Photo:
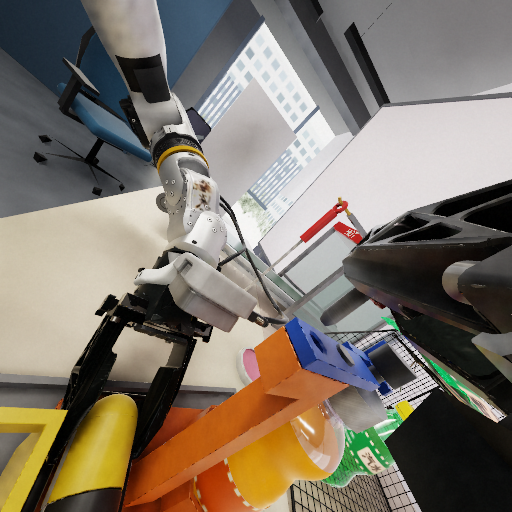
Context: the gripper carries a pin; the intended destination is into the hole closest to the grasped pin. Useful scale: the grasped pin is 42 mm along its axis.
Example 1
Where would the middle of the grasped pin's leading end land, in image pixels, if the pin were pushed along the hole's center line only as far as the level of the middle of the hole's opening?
(313, 329)
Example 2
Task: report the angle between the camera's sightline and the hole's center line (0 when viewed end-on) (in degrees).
75
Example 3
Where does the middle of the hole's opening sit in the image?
(318, 342)
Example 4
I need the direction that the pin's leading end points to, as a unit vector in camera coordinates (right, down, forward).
[-0.71, 0.67, 0.23]
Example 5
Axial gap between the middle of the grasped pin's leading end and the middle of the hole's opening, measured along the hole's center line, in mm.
5.2 mm
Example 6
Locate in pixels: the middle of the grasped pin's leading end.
(322, 322)
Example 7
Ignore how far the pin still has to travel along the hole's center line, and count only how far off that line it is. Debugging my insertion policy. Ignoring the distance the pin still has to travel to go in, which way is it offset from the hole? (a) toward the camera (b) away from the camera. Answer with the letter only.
b
